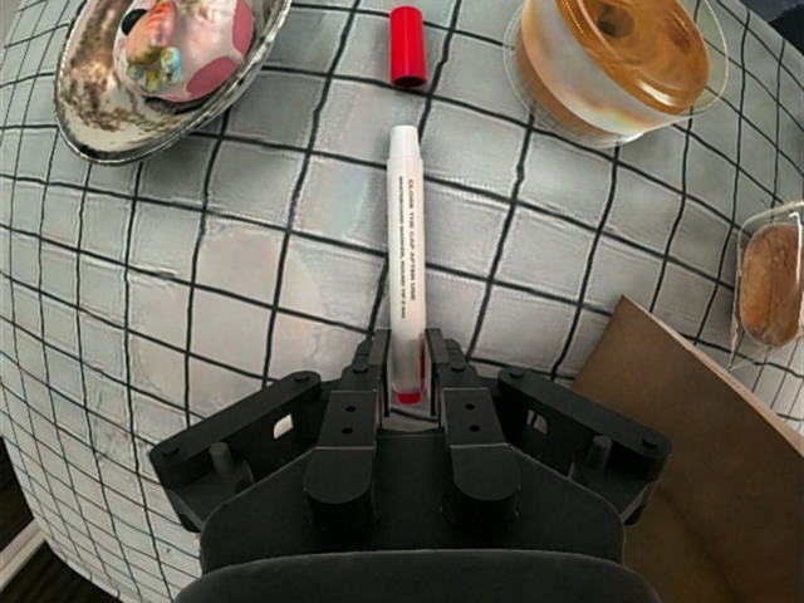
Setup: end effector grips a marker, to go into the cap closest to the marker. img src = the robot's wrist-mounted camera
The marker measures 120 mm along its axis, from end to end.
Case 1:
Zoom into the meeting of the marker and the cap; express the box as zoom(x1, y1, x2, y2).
zoom(290, 70, 480, 260)
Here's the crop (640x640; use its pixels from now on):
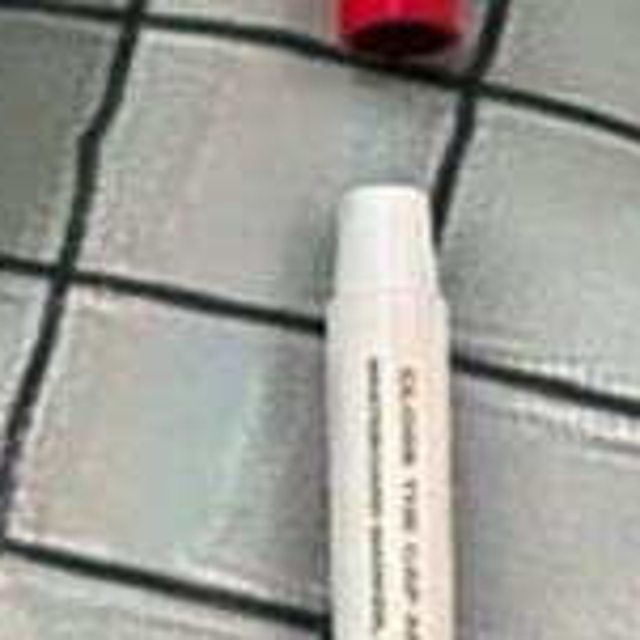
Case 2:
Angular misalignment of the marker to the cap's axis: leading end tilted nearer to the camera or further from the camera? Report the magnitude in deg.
further, 2.5 degrees
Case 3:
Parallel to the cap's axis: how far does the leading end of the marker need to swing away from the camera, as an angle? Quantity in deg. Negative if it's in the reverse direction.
-2.5
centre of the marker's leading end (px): (384, 197)
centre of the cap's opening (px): (400, 40)
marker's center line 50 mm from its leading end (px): (392, 588)
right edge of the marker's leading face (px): (429, 196)
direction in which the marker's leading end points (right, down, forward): [-0.02, -0.99, -0.17]
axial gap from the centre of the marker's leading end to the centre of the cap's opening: 21.9 mm
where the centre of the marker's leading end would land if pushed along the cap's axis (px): (378, 40)
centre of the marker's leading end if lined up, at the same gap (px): (406, 196)
